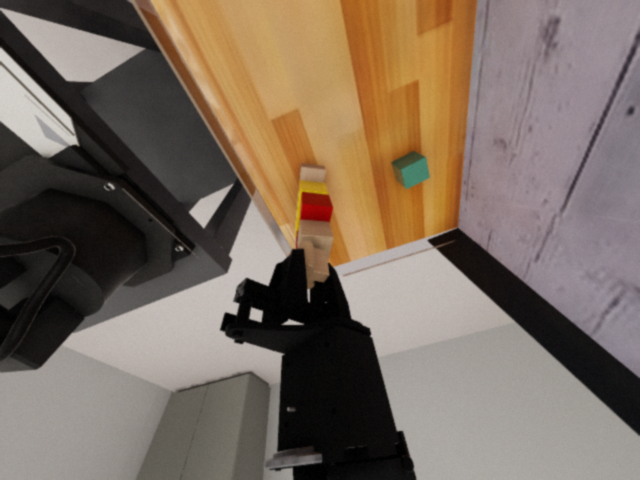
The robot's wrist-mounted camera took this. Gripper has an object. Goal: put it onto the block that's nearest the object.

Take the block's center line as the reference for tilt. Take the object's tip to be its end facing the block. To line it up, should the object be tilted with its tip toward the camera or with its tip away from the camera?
Tilt it 8° with its tip away from the camera.
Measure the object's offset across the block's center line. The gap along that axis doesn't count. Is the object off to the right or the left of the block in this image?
The left
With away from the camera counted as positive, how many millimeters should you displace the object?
3 mm
